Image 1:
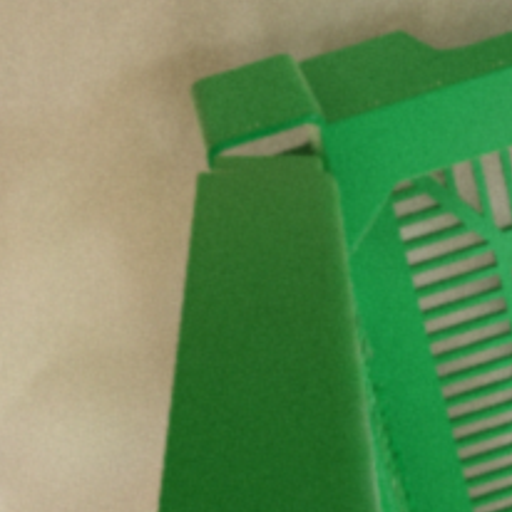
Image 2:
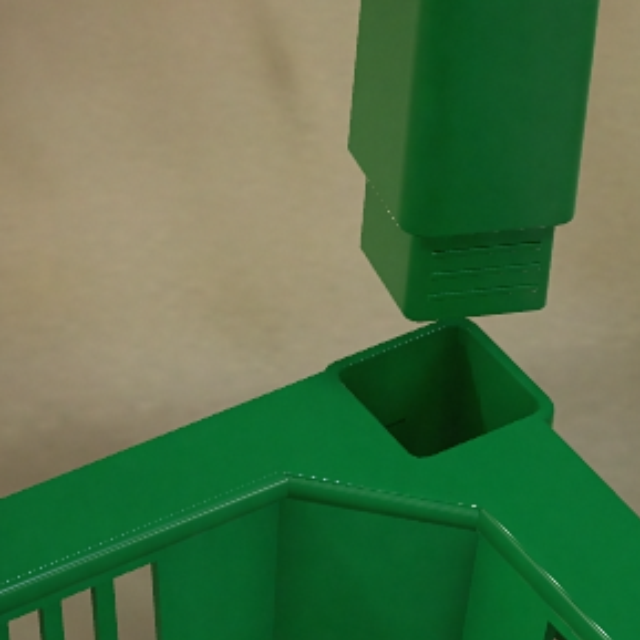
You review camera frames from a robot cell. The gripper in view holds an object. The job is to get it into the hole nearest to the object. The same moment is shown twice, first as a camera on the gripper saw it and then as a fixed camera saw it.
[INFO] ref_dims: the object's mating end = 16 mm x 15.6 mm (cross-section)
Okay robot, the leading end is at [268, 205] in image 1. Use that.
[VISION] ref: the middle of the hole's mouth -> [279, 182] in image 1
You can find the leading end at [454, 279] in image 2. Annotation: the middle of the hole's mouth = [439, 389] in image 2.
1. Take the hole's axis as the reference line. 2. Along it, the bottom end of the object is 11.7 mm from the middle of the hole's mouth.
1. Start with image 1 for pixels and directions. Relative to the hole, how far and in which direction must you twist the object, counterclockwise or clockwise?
Twist it 15.2° counterclockwise.
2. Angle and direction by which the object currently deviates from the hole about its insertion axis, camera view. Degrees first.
15.2° clockwise
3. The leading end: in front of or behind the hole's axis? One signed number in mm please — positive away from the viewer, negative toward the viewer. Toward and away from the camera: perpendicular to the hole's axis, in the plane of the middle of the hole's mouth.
-3.2
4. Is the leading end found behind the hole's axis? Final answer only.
No
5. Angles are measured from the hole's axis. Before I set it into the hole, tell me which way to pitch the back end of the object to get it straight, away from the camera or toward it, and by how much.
Away from the camera by 7.7°
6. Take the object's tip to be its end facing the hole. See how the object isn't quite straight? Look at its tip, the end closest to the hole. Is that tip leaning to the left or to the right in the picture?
Right
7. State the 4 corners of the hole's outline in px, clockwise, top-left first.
[214, 153], [317, 120], [342, 210], [243, 242]
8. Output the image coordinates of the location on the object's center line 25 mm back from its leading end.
[269, 277]
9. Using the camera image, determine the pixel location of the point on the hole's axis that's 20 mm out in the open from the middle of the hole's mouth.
[303, 244]
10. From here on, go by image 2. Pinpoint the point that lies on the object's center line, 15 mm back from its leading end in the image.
[467, 153]
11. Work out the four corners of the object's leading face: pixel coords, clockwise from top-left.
[359, 249], [499, 235], [550, 310], [407, 324]
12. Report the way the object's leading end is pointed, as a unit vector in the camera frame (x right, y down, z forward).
[-0.12, 0.85, 0.52]
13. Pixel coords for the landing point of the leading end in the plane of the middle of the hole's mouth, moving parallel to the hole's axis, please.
[448, 364]
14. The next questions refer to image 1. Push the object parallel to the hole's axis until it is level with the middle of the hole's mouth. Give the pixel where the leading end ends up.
[256, 171]
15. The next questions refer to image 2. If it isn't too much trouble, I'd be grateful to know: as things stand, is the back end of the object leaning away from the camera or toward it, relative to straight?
Away
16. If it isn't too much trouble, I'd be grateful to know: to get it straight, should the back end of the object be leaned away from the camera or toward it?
Toward
